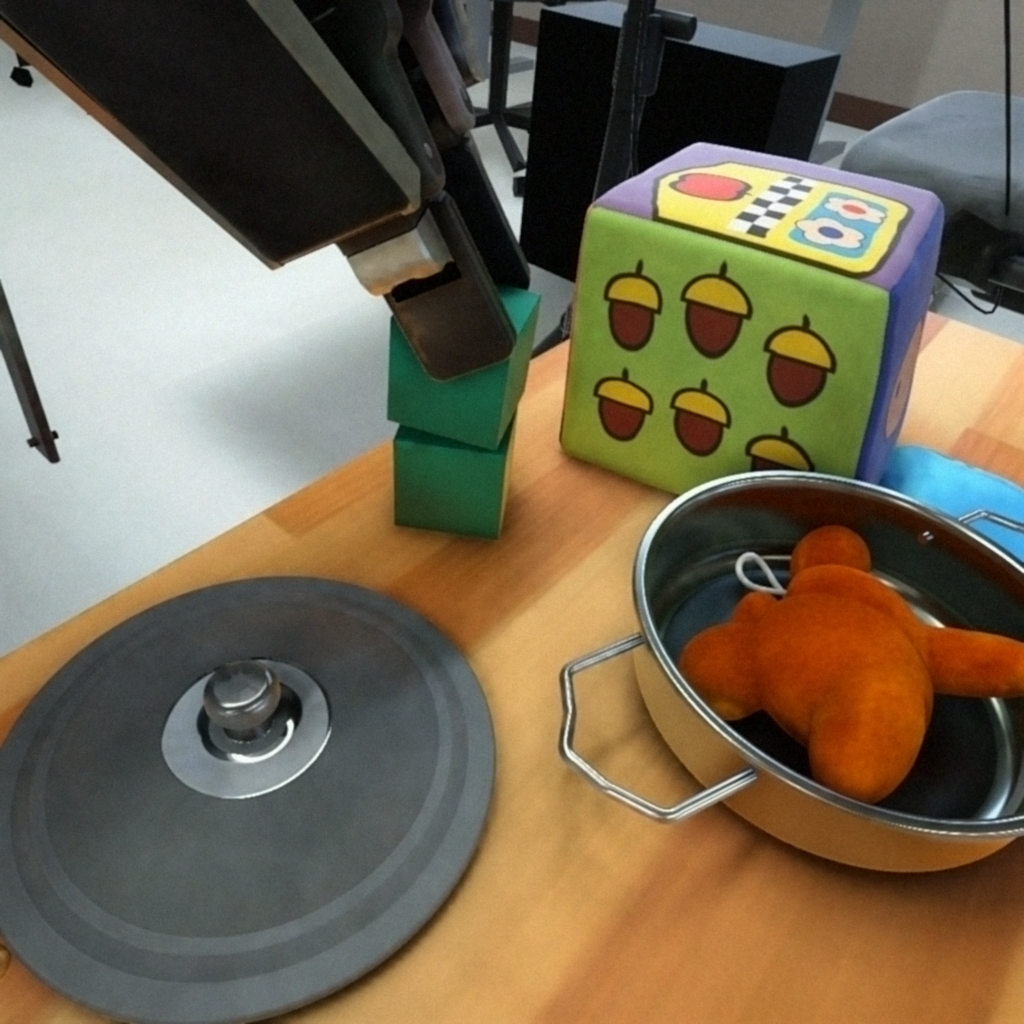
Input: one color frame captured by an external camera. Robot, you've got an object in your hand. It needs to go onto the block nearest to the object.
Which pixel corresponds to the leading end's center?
(458, 405)

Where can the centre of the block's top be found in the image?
(459, 416)

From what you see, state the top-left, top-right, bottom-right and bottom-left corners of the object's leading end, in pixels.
(426, 364), (525, 391), (495, 451), (385, 420)

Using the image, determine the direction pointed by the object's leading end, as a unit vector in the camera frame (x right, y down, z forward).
[-0.14, 0.73, 0.67]

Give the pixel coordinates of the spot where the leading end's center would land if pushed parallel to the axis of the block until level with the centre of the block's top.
(458, 415)

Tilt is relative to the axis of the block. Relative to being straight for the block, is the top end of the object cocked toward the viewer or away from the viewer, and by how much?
Toward the viewer, 2°

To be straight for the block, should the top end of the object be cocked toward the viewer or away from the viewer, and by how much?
Away from the viewer, 2°

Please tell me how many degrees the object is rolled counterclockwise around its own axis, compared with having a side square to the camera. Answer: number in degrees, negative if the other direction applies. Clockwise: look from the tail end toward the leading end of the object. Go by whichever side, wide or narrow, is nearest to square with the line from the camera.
-15

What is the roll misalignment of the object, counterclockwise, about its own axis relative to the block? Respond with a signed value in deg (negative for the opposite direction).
-8

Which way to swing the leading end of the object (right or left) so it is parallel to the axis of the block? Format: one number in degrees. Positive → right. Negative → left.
3

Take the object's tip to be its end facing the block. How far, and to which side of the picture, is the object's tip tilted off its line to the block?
3° to the left
